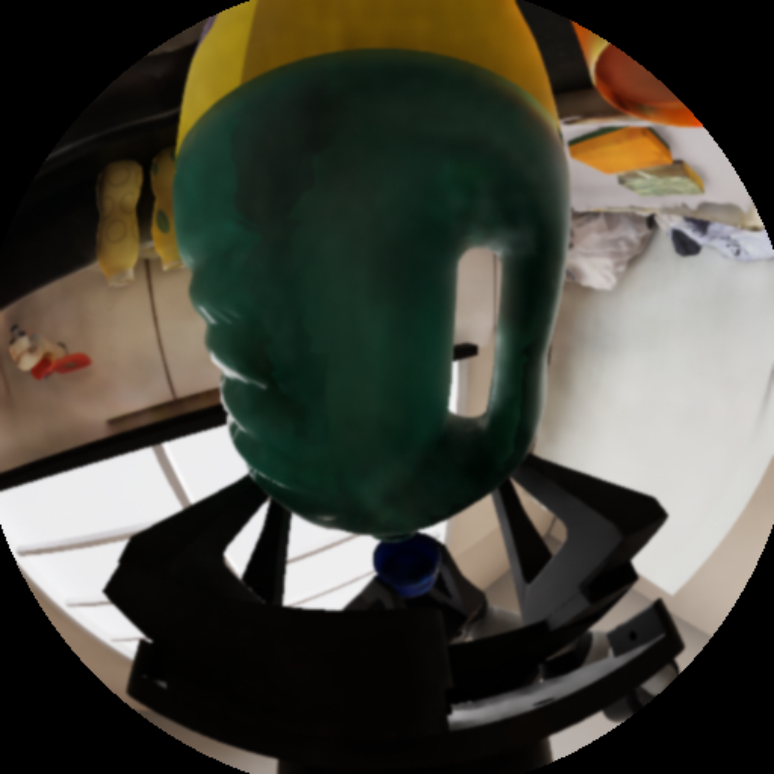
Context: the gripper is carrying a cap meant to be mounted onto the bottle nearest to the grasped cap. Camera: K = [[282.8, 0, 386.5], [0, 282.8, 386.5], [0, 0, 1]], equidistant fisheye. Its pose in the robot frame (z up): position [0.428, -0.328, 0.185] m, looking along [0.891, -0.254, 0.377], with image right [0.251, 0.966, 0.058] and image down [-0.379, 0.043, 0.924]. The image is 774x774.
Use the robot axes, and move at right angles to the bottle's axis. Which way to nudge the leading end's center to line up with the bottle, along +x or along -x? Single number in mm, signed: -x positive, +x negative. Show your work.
Move right ≈ -5.6 mm, along [0.26, 0.97, 0.00]
Move to the far side ≈ 4.9 mm, along [0.97, -0.26, 0.00]
x: -5.6 × 0.26 + 4.9 × 0.97 = 3.3 mm
So: -3.3
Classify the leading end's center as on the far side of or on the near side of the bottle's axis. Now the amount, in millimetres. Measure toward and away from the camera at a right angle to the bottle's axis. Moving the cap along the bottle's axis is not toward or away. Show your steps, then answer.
Leading end at (406, 555), bottle at (392, 520)
Gap along the axis ≈ 23.1 mm
Pushed straight on, it lands at (405, 527)
Its miss has a component of 8.0 px to the near side
Scale that way ≈ 1.62 px/mm
Offset = 8.0 / 1.62 = 4.9 mm
So: near side, 4.9 mm
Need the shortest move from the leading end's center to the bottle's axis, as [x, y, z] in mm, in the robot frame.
[3.3, -6.6, 0.0]
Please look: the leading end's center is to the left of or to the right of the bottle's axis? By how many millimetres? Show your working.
Leading end at (406, 555), bottle at (392, 520)
Gap along the axis ≈ 23.1 mm
Pushed straight on, it lands at (405, 527)
Its miss has a component of 12.2 px right
Scale that way ≈ 2.2 px/mm
Offset = 12.2 / 2.2 = 5.5 mm
So: right, 5.5 mm
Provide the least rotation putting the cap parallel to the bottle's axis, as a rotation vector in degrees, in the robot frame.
[2, 0, 0]
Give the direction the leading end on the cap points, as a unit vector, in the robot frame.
[0.00, -0.04, -1.00]
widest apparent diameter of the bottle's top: 59 px
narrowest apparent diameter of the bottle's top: 43 px
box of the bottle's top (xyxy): [363, 500, 422, 543]
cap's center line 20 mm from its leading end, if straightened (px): (406, 573)
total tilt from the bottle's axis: 2°
